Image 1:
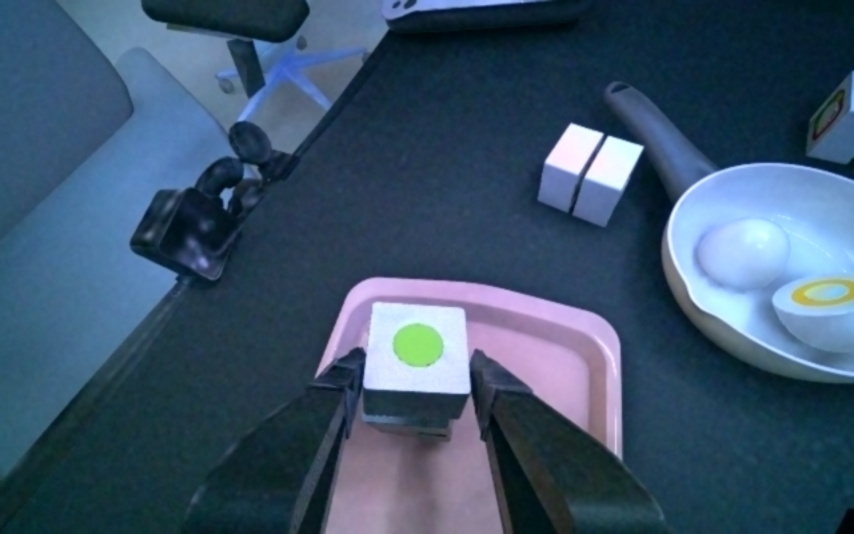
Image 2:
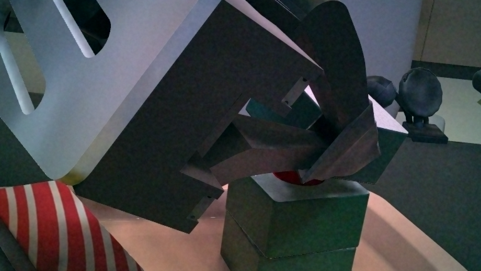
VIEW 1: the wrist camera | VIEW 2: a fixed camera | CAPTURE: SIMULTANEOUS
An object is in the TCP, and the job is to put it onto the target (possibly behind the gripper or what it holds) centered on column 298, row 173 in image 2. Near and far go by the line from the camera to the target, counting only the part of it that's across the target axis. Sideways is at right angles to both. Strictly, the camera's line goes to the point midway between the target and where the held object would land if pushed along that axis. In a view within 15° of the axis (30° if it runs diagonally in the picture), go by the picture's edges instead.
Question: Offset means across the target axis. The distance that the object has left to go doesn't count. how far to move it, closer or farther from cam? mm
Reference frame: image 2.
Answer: farther, 3.7 mm
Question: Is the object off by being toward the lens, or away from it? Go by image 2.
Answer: Toward the lens, 3.7 mm.
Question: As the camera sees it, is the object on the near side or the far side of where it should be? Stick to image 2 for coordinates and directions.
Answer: the near side
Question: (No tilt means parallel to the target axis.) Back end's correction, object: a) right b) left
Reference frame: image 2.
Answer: b
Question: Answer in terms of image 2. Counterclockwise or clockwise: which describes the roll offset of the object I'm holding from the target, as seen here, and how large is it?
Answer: Counterclockwise, 5.0°.
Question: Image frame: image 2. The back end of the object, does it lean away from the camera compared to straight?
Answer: No
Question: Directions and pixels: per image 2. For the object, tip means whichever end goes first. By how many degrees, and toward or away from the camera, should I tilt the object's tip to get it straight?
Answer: 1.7 degrees, toward the camera.
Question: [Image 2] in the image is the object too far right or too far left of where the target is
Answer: too far right
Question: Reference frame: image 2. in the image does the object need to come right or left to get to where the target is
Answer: left
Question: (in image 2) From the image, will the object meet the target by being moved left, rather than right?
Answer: Yes
